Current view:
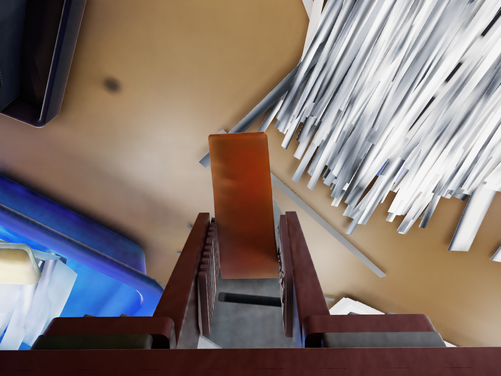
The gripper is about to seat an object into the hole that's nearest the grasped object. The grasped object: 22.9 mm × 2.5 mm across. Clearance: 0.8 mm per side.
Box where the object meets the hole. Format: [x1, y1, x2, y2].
[150, 110, 410, 370]
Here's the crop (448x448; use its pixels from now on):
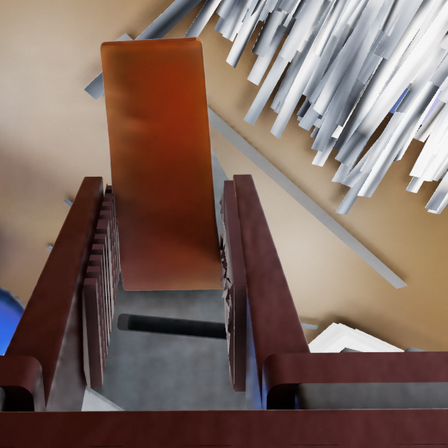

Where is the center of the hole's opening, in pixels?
(181, 327)

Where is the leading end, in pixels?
(174, 287)

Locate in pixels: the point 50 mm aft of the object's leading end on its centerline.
(156, 108)

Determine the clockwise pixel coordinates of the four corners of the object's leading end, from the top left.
(124, 284), (225, 282), (225, 290), (123, 292)

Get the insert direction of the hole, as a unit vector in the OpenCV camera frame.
[-0.06, 0.78, 0.62]

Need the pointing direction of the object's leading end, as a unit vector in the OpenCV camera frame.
[0.07, 0.79, 0.62]

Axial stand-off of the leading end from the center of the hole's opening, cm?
0.67 cm

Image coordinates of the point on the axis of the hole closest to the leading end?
(183, 307)

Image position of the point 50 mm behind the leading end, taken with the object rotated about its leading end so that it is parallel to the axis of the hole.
(191, 110)

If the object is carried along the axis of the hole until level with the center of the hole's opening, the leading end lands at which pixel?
(172, 306)

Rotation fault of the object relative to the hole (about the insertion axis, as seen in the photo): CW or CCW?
CCW

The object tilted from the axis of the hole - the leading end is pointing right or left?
right

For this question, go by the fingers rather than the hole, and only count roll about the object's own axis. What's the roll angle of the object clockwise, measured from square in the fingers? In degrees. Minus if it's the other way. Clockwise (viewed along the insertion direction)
1.3

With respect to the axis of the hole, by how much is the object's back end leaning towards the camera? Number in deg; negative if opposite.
-0.1

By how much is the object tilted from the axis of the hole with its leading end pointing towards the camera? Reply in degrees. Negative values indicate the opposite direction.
0.1

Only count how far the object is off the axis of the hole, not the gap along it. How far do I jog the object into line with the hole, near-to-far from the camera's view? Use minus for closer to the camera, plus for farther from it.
-5.5 mm

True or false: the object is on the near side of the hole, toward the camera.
False
